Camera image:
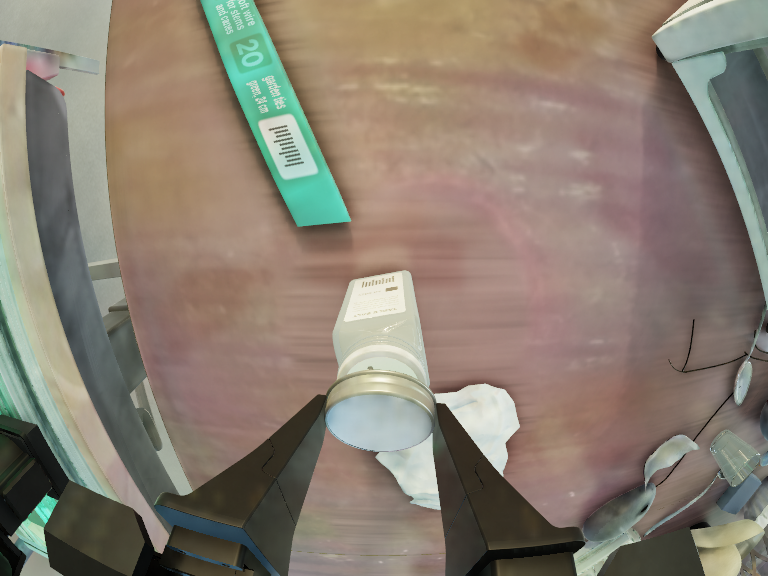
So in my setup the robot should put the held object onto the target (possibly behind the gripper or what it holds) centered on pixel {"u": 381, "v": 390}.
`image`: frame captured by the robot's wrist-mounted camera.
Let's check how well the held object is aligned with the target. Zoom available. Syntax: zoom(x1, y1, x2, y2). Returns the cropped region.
zoom(310, 290, 470, 450)
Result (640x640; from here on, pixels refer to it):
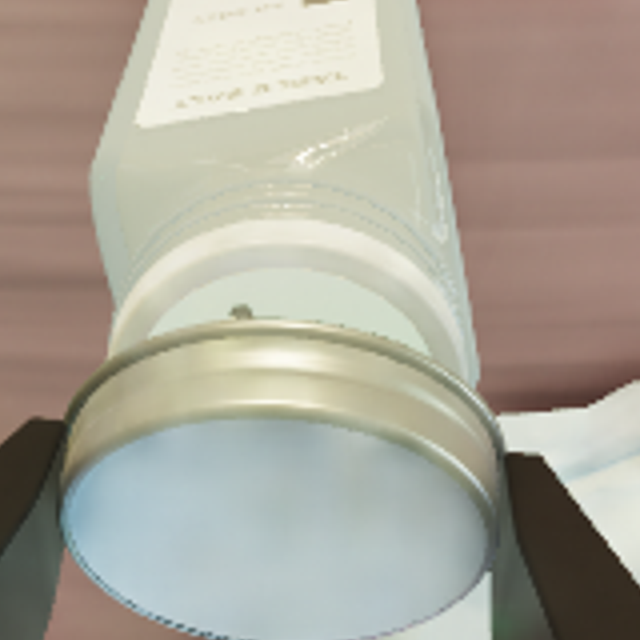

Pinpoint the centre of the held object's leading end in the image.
(283, 458)

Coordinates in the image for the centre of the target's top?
(284, 403)

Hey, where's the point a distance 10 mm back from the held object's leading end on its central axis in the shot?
(277, 540)

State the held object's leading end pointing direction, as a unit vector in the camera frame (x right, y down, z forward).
[0.05, -0.58, 0.81]

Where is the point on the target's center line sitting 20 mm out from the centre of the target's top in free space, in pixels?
(279, 519)

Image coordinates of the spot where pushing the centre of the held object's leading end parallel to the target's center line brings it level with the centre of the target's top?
(285, 403)

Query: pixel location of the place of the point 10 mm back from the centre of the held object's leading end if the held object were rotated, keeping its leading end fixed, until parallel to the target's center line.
(281, 520)

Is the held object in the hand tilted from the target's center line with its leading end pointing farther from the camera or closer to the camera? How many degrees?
Closer, 17°

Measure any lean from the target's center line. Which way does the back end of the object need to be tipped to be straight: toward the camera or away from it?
The back end needs to be tipped toward the camera.

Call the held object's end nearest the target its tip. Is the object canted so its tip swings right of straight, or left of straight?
Right

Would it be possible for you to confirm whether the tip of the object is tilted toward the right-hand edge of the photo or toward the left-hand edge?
It is tilted toward the right-hand edge.
